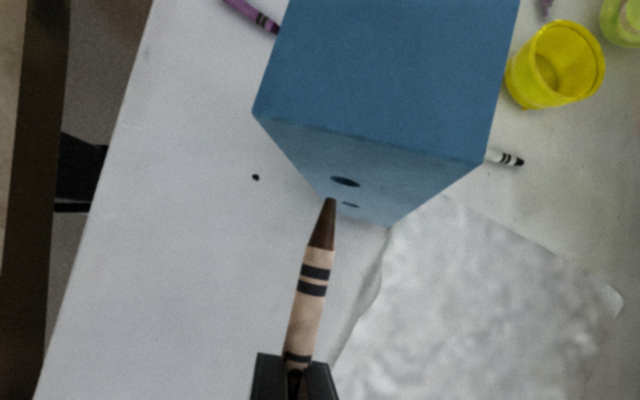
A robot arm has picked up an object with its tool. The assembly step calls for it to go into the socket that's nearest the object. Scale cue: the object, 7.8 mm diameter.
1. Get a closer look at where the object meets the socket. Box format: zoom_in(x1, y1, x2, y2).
zoom_in(230, 110, 440, 320)
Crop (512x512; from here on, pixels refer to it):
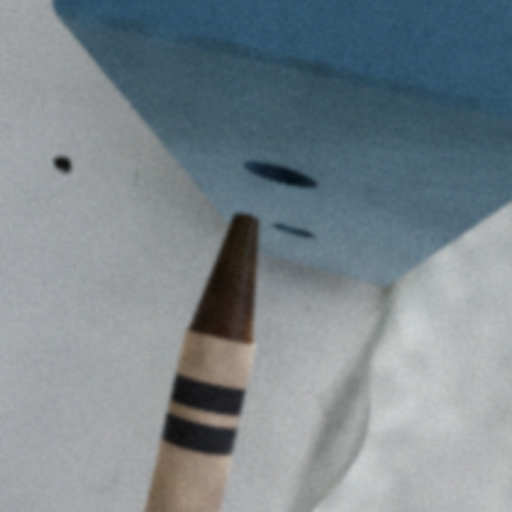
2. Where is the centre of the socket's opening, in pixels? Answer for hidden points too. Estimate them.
(280,175)
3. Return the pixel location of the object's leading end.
(247,215)
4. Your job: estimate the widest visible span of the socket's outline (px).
77 px
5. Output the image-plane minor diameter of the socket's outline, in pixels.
16 px
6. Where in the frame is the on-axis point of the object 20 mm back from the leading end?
(207,395)
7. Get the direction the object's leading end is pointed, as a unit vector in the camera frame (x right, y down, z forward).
[0.22, -0.97, 0.13]
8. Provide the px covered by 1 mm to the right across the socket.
8.1
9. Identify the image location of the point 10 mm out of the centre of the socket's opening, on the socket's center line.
(257,252)
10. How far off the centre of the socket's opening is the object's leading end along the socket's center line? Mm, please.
7.1 mm
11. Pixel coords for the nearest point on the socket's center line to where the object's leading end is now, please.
(264,229)
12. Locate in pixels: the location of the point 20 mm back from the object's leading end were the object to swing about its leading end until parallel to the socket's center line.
(195,391)
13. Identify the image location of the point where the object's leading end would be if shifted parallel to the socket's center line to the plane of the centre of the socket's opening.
(264,155)
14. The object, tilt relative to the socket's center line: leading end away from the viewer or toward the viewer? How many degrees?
away, 1°
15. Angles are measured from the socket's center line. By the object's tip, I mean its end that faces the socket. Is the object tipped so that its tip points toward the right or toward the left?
Its tip points toward the left.
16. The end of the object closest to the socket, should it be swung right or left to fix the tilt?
It should be swung right.
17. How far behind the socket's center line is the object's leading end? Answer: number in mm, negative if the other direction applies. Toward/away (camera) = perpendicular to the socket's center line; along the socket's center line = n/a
-8.1
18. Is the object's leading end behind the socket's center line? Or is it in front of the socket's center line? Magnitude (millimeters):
in front, 8.1 mm
